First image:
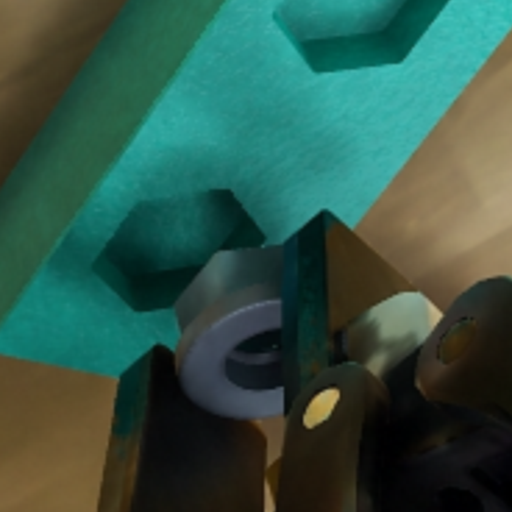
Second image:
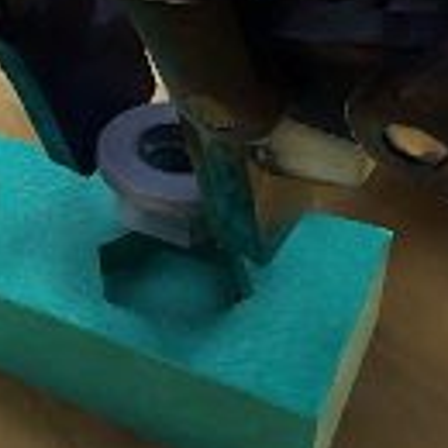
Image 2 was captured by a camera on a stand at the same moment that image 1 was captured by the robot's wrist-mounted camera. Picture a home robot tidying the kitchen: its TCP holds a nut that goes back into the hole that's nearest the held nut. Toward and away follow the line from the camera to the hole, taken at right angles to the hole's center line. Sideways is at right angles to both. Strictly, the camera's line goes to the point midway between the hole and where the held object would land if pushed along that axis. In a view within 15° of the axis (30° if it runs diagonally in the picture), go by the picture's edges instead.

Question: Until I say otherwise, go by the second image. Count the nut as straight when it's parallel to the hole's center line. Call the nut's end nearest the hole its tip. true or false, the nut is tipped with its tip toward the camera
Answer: false
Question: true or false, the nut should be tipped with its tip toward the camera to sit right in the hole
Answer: true
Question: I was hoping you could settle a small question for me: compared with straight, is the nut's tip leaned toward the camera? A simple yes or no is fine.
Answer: No
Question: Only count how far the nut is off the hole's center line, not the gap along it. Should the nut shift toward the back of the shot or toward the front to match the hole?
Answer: Toward the front
